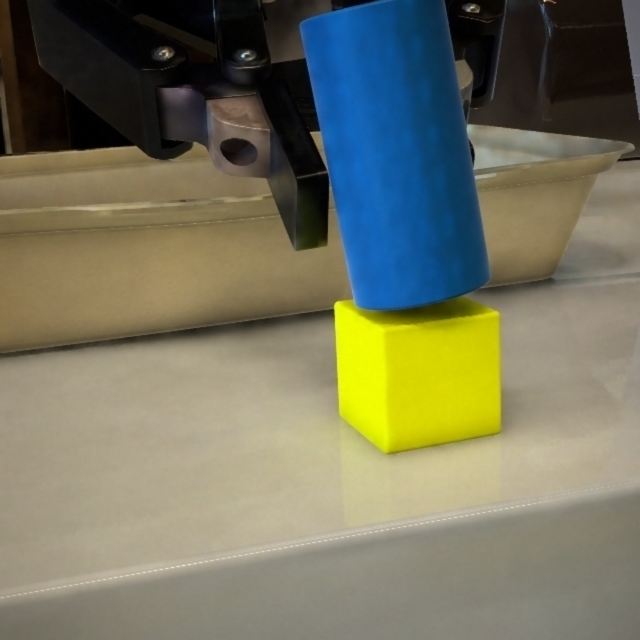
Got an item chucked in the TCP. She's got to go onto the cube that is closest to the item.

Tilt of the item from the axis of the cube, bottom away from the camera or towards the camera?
towards
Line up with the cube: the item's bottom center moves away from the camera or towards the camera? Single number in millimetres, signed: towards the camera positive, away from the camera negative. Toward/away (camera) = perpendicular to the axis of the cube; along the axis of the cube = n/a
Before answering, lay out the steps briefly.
Bottom at x=422, y=291, cube at x=414, y=305
Gap along the axis ≈ 4.0 mm
Pushed straight on, it lands at x=423, y=309
Its miss has a component of 4.2 px towards the camera
Scale that way ≈ 1.14 px/mm
Offset = 4.2 / 1.14 = 3.7 mm
So: -3.7
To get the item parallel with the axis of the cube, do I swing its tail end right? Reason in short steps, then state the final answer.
Bottom at x=422, y=291
50 mm back along its center line: x=376, y=59
If it were straight, that would be at x=417, y=54
The difference has a component of 40.9 px left
At about 4.87 px/mm, that's 40.9 / 4.87 = 8.4 mm
Its tail end leans asin(8.4 / 50) = 10° that way, so its bottom points right
So: yes
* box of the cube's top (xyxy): [332, 285, 502, 329]
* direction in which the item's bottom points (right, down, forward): [0.21, 0.96, 0.20]
